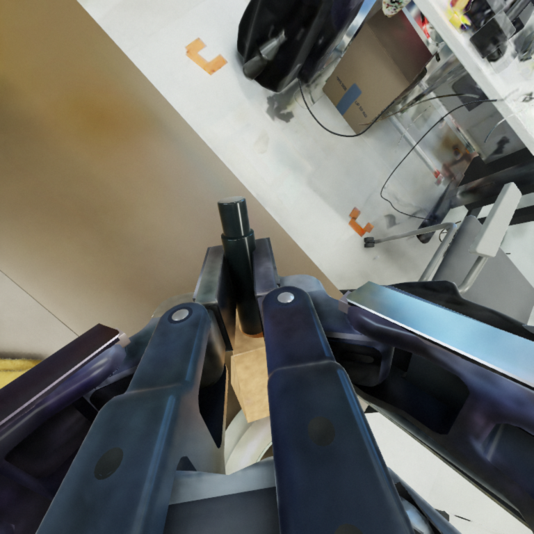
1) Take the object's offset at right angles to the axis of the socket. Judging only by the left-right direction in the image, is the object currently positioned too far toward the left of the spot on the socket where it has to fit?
Yes

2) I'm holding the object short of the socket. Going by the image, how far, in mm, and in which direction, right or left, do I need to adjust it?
2.1 mm, right

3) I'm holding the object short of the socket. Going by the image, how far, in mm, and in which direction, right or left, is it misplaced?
2.1 mm, left

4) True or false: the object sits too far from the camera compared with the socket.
False

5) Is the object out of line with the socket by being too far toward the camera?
Yes

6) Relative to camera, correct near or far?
Far

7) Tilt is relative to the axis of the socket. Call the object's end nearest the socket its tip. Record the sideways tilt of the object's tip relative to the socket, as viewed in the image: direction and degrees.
Right, 2°
